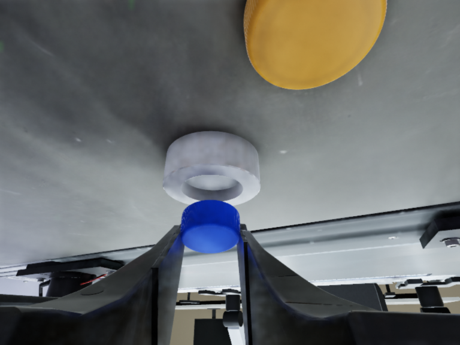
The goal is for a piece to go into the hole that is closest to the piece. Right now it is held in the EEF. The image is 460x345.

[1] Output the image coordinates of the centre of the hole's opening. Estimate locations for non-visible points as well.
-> (212,189)
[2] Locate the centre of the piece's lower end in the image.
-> (210,218)
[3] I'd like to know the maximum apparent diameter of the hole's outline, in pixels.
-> 62
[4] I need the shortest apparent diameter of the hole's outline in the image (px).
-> 27
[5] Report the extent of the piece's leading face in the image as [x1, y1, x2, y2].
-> [181, 199, 239, 233]
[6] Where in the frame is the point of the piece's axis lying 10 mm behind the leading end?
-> (210,234)
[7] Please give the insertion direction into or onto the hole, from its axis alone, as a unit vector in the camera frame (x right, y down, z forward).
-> [-0.01, -0.87, 0.50]
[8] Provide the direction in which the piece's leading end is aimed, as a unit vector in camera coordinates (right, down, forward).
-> [-0.03, -0.70, 0.71]
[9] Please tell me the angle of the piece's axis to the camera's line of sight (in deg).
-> 55
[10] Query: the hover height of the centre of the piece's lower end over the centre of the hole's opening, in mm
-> 15.8
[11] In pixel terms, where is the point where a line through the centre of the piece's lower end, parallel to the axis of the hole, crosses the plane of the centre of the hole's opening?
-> (211,191)
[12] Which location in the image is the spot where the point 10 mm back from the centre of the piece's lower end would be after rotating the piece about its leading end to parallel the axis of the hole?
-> (210,236)
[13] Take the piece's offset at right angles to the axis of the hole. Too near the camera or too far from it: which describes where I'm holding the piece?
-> Too far from it.
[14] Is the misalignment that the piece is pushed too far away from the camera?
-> Yes
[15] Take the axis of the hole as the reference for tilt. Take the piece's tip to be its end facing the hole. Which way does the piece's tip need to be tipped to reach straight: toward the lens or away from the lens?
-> Toward the lens, by 16°.
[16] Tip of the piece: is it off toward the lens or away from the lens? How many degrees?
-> Away from the lens, 16°
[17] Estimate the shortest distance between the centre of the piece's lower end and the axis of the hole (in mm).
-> 2.6
